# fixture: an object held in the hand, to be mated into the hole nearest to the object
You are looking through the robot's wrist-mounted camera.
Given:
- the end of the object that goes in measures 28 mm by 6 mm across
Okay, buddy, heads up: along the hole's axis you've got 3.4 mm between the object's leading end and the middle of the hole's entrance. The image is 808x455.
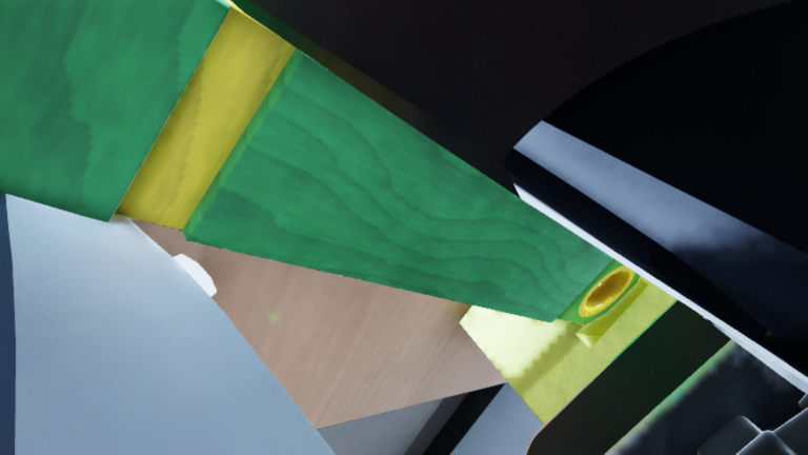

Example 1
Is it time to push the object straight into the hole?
No. Swing the object's back end 4° down in the image, pivoting on its leading end. Move the object 6.5 mm down in the image and 2.0 mm farther from the camera. Then push it straight in.
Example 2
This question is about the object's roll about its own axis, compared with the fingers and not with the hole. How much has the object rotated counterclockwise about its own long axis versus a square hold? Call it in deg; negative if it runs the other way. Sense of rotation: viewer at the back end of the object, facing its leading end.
-1
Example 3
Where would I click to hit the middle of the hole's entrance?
(610, 310)
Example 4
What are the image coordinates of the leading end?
(615, 291)
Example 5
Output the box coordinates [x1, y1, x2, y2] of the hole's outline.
[575, 271, 648, 348]
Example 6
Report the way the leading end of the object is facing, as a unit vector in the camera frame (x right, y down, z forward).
[0.64, 0.23, 0.73]
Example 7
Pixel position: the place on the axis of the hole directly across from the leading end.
(606, 310)
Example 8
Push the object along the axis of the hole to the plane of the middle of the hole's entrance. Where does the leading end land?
(619, 292)
